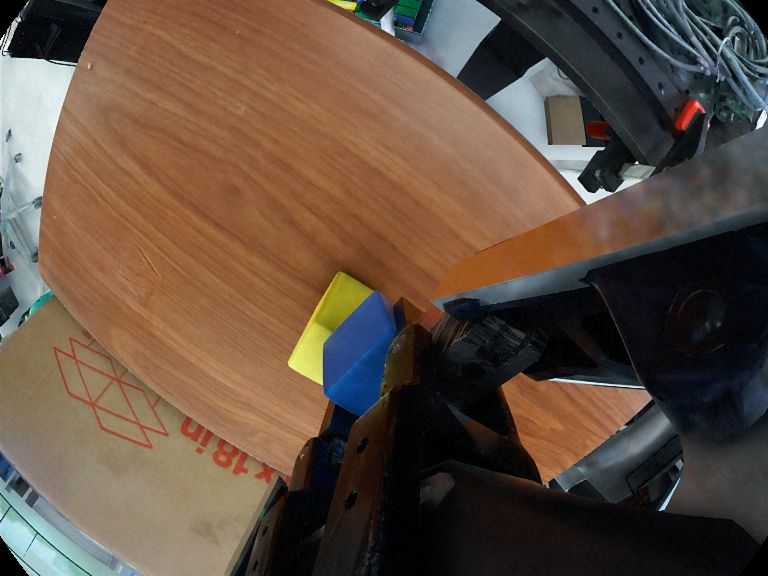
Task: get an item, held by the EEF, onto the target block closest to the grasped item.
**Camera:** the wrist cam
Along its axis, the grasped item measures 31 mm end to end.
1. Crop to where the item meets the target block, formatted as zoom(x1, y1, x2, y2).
zoom(260, 130, 540, 410)
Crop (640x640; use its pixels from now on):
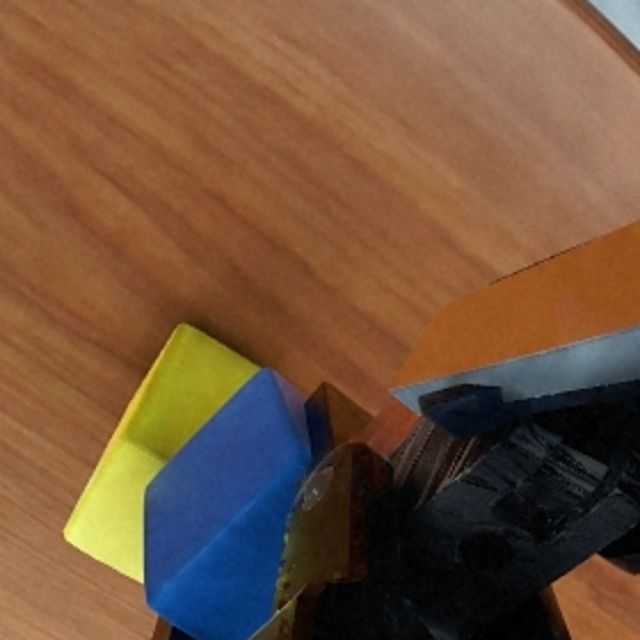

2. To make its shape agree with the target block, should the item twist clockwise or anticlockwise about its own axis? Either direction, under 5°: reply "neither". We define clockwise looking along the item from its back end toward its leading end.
Anticlockwise

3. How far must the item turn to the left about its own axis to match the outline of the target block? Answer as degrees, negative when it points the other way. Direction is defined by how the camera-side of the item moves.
+13

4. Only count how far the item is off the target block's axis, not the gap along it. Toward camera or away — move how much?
20.4 mm away from the camera.

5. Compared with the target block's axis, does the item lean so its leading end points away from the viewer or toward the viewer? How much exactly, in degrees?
5° away

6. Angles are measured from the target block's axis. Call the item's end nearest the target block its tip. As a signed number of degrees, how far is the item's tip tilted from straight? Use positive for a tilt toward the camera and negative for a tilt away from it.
-5°

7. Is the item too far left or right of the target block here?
right

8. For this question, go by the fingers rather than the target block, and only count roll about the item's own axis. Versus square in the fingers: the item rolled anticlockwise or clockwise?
Clockwise

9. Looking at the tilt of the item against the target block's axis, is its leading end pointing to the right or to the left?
Left

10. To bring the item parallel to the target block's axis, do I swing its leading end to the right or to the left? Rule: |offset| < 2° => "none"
Right

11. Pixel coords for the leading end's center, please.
(266, 477)

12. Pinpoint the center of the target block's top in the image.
(155, 530)

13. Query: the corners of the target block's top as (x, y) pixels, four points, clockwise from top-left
(120, 436), (262, 516), (187, 610), (58, 541)

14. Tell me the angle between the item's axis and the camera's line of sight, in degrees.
32

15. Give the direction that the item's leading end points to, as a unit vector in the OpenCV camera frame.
[-0.17, -0.36, 0.92]

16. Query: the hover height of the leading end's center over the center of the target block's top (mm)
4.4

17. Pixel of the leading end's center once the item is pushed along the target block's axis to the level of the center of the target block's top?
(268, 464)
